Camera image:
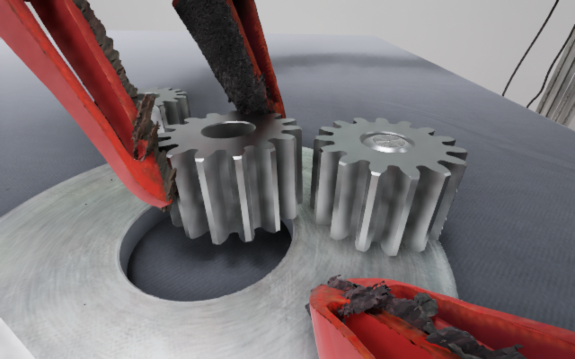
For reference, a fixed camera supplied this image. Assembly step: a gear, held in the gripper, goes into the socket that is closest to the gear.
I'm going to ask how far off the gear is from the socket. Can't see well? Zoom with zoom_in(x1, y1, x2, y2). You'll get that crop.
zoom_in(30, 0, 380, 350)
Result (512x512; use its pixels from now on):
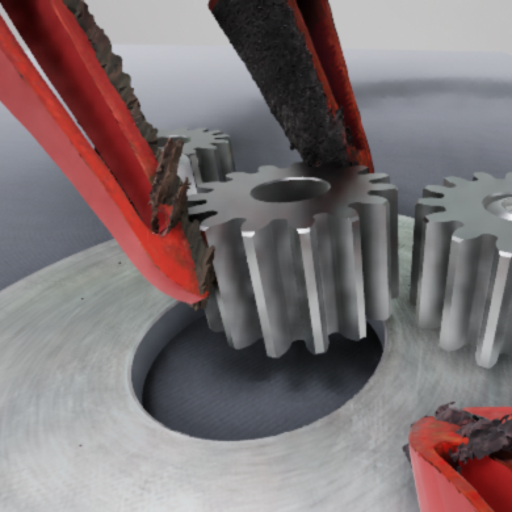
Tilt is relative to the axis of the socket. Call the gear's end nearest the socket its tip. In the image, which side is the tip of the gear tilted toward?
Right
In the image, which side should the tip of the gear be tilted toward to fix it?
Left
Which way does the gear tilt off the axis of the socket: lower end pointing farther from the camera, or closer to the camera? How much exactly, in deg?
3° closer
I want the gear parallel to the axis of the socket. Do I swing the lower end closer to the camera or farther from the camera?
farther
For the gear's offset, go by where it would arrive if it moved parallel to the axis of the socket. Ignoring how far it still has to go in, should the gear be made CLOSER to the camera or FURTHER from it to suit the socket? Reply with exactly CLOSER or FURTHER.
CLOSER
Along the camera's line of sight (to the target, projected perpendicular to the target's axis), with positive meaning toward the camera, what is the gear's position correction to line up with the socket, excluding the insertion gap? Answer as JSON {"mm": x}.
{"mm": 7.4}
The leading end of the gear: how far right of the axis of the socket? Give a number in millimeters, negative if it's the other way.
+9.6
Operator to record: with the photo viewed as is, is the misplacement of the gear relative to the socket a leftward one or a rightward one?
Rightward
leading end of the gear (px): [305, 295]
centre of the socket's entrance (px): [265, 333]
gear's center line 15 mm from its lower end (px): [297, 235]
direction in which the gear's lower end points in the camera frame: [0.04, 0.88, 0.48]
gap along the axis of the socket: 2.8 mm
